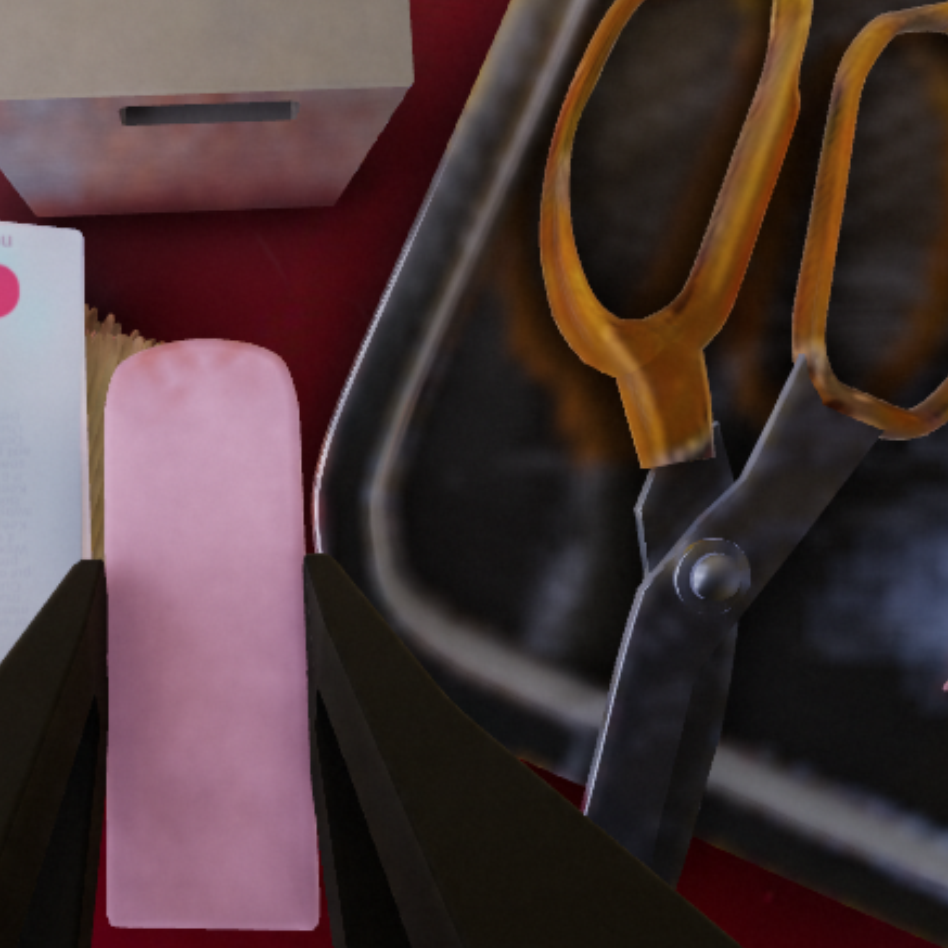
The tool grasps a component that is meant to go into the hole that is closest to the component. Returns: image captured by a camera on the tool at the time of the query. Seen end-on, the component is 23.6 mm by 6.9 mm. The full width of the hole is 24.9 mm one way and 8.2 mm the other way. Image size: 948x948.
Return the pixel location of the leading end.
(200, 342)

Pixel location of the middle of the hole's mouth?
(209, 113)

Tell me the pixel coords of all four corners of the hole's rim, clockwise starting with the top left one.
(117, 106), (302, 100), (295, 120), (122, 126)

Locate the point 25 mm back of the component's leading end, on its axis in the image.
(205, 546)

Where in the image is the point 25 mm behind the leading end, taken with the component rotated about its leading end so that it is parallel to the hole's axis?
(209, 544)

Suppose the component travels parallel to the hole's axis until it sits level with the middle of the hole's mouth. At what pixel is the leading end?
(189, 84)

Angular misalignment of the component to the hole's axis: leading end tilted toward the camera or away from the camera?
away

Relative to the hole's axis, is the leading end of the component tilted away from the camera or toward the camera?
away

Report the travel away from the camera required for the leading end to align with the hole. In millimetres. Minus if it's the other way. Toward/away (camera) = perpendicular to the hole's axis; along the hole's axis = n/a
11.4

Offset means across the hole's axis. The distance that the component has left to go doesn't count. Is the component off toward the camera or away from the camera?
toward the camera

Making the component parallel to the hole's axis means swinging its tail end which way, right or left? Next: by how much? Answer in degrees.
right, 1°

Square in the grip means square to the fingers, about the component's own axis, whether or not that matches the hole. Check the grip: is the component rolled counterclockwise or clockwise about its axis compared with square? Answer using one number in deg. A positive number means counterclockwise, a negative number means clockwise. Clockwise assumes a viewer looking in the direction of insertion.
8

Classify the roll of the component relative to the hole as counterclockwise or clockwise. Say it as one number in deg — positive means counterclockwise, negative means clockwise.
8
